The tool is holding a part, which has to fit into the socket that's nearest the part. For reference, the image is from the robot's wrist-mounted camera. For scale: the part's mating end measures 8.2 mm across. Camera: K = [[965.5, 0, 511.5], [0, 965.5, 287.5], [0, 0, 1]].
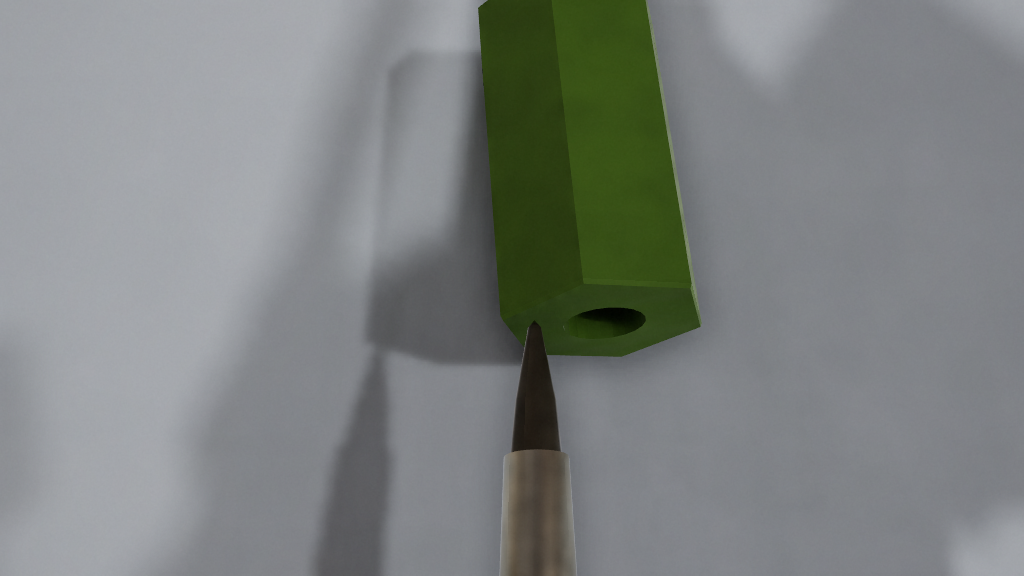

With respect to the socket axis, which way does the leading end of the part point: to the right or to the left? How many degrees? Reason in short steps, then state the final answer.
Leading end at (534, 320)
20 mm back along its center line: (536, 485)
If it were straight, that would be at (548, 484)
The difference has a component of 12.1 px to the left
At about 8.86 px/mm, that's 12.1 / 8.86 = 1.4 mm
Its back end leans asin(1.4 / 20) = 4° that way, so its leading end points to the right
=> Right, 4°
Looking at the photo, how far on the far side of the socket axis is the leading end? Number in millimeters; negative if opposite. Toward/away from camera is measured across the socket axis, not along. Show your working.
Leading end at (534, 320), socket at (604, 323)
Gap along the axis ≈ 1.2 mm
Pushed straight in, it lands at (533, 311)
Its miss has a component of 19.9 px nearer to the camera
Scale that way ≈ 3.01 px/mm
Offset = 19.9 / 3.01 = 6.6 mm
=> -6.6
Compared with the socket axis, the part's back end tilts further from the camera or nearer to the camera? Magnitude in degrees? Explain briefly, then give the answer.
If it were straight, the part would be seen about 68° from end-on
It's seen about 69° from end-on
Its back end leans 69 - 68 = 1° further from the camera, so its leading end points nearer to the camera
=> Further, 1°
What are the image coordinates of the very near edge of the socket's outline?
(604, 307)
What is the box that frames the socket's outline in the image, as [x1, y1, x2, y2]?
[563, 307, 645, 338]
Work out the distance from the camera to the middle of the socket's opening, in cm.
12.4 cm
